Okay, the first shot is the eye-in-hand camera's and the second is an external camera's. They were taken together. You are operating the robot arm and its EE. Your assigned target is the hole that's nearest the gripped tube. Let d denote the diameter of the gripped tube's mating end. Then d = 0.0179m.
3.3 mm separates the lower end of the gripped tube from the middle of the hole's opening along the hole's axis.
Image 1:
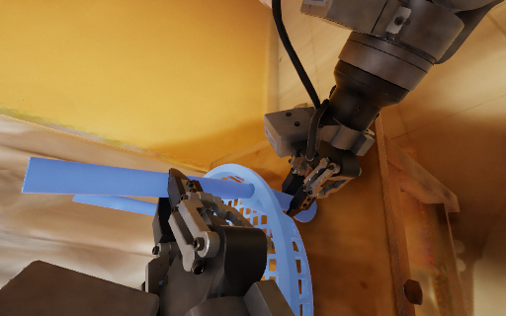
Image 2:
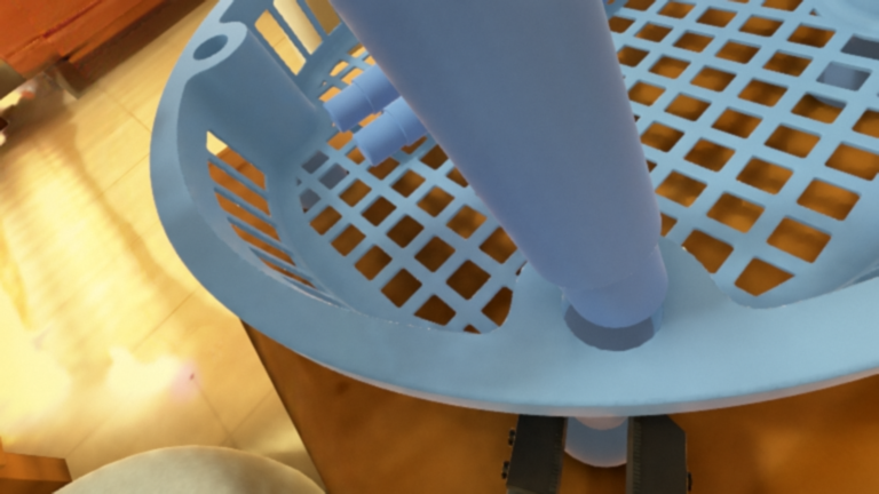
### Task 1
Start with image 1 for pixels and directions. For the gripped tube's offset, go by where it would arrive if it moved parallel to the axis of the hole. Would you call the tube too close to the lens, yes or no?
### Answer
No
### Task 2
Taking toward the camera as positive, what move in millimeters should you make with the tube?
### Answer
2.2 mm
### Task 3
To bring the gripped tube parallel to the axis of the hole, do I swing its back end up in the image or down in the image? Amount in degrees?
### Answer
up, 9 degrees
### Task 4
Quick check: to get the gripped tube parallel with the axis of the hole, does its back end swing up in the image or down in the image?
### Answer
up
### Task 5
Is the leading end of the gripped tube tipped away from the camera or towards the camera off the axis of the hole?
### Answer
away
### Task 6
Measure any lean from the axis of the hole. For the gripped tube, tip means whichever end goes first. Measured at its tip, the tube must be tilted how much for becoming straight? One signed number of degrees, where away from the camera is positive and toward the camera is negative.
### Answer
-13°
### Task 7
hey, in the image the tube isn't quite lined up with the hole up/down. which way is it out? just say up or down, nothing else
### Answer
down
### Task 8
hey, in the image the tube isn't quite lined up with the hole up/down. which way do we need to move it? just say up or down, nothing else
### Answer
up
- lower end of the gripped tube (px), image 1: x=246, y=191
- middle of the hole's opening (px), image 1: x=249, y=190
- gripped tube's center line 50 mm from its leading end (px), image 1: x=212, y=188
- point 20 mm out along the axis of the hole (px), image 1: x=235, y=186
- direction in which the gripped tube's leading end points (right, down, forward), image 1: [0.67, 0.16, 0.72]
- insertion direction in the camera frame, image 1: [0.78, 0.33, 0.54]
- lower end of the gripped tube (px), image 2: x=616, y=286
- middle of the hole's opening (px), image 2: x=610, y=304
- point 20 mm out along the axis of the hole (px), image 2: x=616, y=253
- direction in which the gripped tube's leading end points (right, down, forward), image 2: [0.52, 0.51, 0.69]
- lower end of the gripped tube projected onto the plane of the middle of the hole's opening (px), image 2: x=615, y=293
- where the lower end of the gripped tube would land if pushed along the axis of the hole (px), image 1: x=248, y=191
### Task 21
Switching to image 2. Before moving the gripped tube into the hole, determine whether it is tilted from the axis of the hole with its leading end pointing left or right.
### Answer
right
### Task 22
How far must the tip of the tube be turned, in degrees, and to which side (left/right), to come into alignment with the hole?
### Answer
16 degrees, left
